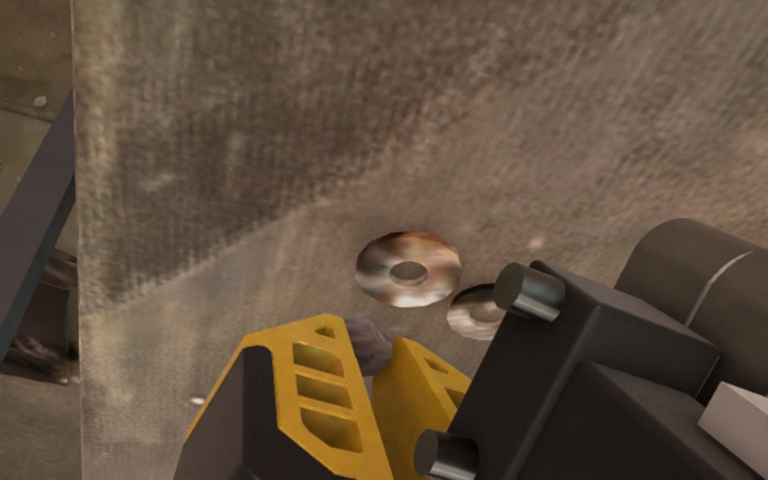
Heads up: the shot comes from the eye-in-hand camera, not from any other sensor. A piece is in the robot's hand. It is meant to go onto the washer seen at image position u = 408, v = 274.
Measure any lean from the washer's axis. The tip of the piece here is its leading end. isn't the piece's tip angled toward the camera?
no

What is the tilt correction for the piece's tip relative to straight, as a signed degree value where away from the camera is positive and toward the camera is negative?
-5°
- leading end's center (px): [356, 337]
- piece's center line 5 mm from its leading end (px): [357, 353]
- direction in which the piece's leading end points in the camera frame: [-0.05, -0.68, 0.74]
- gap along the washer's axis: 21.0 mm
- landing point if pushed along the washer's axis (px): [358, 273]
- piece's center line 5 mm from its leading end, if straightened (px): [356, 354]
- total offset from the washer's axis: 13.7 mm
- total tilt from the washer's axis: 6°
